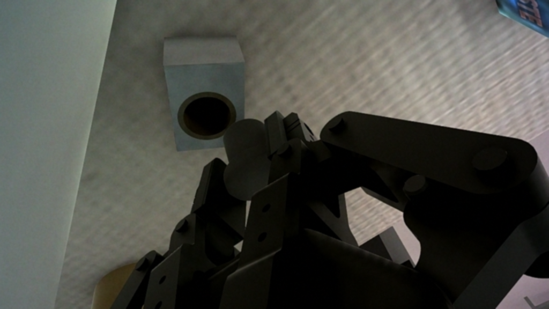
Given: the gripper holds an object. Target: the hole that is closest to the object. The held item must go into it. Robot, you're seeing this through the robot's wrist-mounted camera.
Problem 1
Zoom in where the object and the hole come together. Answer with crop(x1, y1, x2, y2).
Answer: crop(120, 60, 310, 250)
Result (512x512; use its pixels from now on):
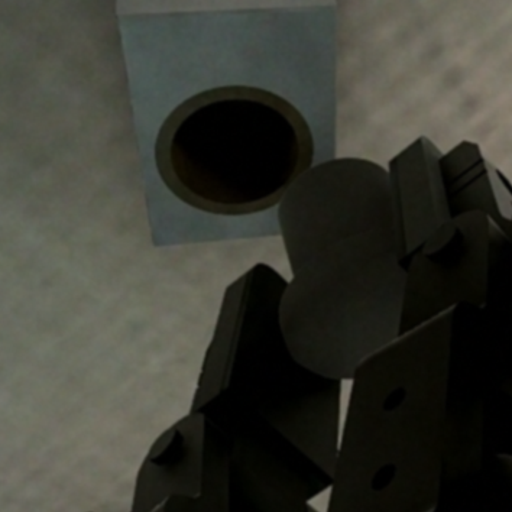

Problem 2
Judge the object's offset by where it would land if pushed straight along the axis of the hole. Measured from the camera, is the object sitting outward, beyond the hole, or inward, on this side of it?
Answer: Outward

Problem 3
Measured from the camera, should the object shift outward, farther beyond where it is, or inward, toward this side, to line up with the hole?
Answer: Inward

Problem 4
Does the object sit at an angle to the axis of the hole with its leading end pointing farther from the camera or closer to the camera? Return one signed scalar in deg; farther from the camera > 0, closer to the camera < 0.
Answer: -7

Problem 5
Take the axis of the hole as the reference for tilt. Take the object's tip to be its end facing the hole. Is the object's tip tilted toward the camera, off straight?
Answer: Yes.

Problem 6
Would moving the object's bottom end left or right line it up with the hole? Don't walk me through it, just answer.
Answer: Left

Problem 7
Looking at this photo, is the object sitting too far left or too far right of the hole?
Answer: It's sitting too far right.

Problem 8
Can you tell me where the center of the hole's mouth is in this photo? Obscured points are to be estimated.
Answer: (235, 153)

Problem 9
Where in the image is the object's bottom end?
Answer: (336, 201)

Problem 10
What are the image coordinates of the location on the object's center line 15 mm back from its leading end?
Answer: (360, 263)

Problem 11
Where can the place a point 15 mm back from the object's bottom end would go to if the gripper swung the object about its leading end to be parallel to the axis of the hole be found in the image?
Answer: (350, 257)

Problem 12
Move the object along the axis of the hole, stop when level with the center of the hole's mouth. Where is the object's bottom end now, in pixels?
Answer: (323, 149)
